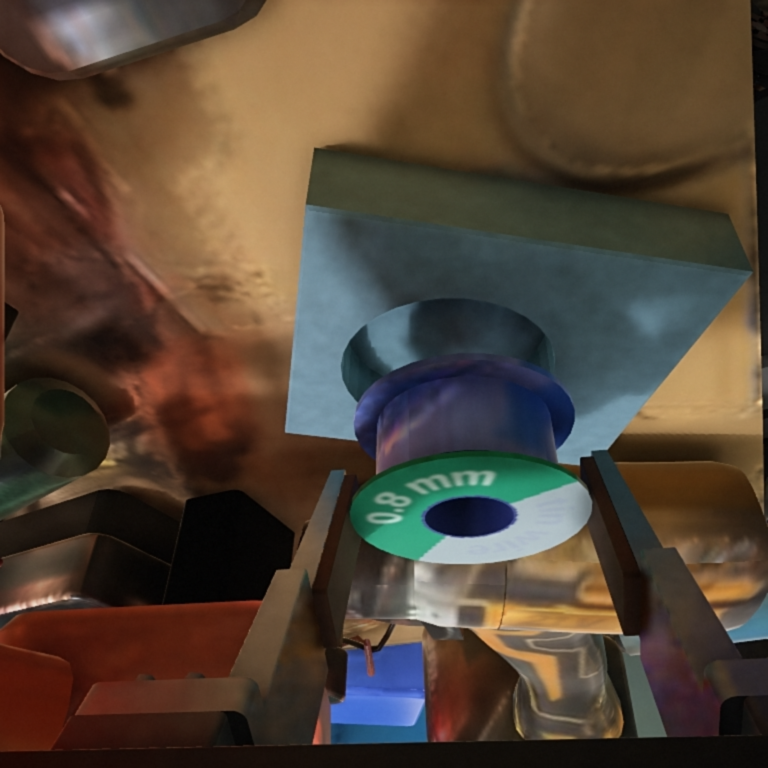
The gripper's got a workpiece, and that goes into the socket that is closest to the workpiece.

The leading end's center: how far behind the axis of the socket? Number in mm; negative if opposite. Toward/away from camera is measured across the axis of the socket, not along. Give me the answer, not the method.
-0.9

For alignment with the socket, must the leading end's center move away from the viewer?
Yes

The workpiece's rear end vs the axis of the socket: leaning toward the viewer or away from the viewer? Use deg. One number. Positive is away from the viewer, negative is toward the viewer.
+0.4

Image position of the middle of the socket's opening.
(446, 372)

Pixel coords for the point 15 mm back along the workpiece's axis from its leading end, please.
(466, 472)

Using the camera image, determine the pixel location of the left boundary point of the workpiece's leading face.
(355, 427)

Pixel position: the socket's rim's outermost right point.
(554, 367)

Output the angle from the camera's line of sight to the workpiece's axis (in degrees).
56.5

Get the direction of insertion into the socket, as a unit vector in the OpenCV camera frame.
[0.03, -0.80, 0.60]

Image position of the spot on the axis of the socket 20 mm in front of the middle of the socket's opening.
(449, 433)

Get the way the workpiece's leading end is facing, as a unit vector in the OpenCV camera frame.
[0.01, -0.80, 0.60]

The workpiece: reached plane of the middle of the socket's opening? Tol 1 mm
No

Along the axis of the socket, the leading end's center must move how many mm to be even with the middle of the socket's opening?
17.2 mm

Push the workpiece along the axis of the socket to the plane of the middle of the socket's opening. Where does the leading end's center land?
(459, 370)

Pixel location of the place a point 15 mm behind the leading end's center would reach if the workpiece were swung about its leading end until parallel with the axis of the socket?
(465, 472)

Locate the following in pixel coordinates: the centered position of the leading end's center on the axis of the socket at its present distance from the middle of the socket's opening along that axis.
(448, 424)
